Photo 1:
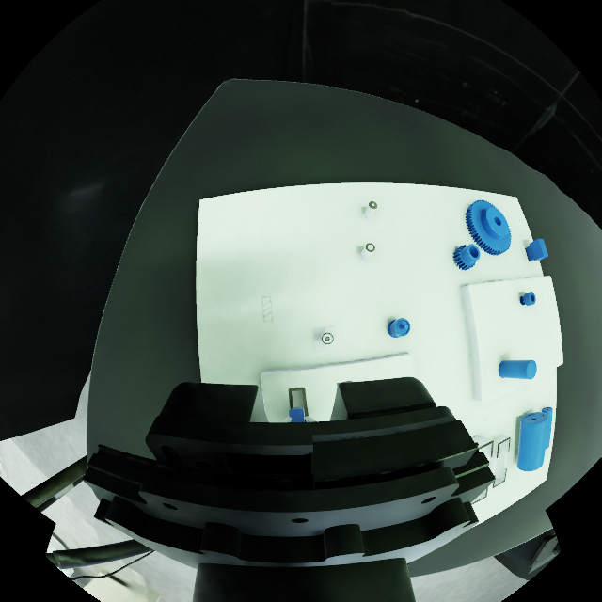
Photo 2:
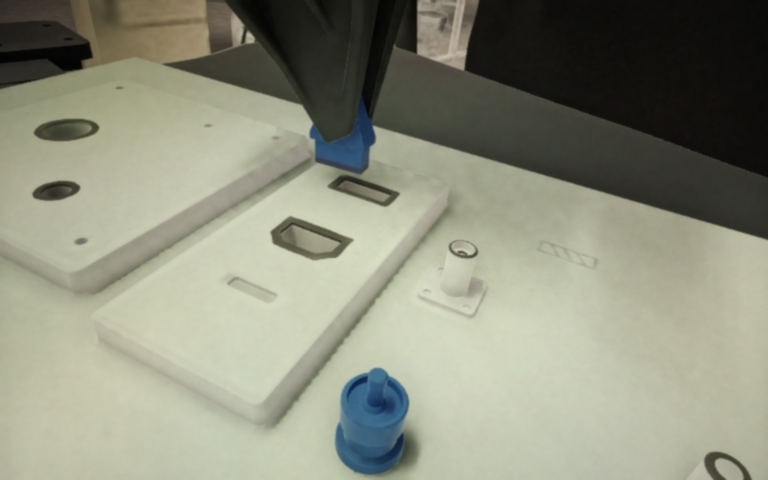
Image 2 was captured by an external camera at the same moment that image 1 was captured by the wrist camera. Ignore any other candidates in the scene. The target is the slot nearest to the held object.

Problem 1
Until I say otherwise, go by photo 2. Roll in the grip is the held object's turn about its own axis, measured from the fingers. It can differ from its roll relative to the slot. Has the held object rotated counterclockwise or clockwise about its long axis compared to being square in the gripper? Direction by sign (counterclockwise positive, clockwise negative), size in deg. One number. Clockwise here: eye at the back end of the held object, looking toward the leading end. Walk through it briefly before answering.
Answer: Across its leading end, its midline runs from [319, 158] to [364, 171]
Square in the fingers, that would run from [321, 157] to [363, 172]
So it's rolled about 7° counterclockwise
=> 7
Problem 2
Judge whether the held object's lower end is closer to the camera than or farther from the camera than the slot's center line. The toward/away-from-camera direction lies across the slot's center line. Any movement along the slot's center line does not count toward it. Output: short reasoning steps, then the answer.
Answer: Photo 2: leading end at [341, 164], slot at [364, 189]
Photo 1: leading end at [298, 419], slot at [298, 403]
Let g be the gap along the axis, d the offset away from photo 2's camera, and s the offset to the right in photo 2
s ≈ -8.7 mm
In photo 2 it looks 8.2 mm out along the axis: 0.87 g + 0.49 d + 0.01 s = 8.2
In photo 1 it looks 0.5 mm across the axis (right is positive): -0.82 d - 0.57 s = 0.5
Solving: g = 6.5 mm, d = 5.4 mm
=> Farther
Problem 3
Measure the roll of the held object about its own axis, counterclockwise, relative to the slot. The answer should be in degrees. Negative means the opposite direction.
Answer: 3
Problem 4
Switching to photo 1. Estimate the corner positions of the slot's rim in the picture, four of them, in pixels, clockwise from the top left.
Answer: [291, 391], [302, 390], [304, 415], [294, 416]
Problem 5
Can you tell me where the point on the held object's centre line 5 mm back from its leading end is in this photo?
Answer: [298, 421]
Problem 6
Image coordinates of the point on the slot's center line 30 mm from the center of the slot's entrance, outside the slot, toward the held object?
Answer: [297, 414]
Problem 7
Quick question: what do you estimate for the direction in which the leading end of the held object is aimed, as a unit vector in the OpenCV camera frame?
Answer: [-0.01, 0.17, 0.99]
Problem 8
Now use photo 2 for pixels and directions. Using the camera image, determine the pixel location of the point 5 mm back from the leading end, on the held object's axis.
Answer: [342, 152]
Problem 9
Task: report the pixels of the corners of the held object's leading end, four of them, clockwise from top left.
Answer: [314, 162], [323, 155], [368, 167], [360, 174]
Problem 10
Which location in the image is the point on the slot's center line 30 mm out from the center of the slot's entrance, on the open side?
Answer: [371, 109]
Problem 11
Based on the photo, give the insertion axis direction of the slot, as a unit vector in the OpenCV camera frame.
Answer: [-0.10, 0.82, 0.57]
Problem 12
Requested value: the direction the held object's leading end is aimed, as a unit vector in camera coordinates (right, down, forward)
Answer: [-0.08, 0.82, 0.57]
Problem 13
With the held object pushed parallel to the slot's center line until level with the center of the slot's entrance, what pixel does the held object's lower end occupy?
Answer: [340, 180]
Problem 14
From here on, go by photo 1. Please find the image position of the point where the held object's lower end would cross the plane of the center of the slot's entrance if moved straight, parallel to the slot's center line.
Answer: [298, 417]
